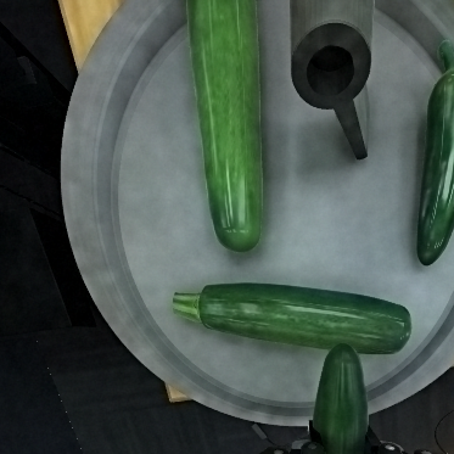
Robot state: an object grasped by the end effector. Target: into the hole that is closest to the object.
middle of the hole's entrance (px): [330, 73]
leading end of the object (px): [343, 342]
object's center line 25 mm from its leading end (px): [342, 381]
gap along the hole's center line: 133.5 mm
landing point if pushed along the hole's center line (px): [353, 64]
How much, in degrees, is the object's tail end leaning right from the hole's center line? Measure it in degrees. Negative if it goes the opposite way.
0.2
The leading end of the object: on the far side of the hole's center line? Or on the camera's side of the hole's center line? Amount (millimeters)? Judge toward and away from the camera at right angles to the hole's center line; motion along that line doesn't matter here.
2.6 mm to the camera's side
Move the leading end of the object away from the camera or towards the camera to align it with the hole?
away
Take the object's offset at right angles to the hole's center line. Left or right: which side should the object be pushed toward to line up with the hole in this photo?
left
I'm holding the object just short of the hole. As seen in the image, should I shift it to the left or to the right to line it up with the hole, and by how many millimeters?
To the left, 11.3 mm
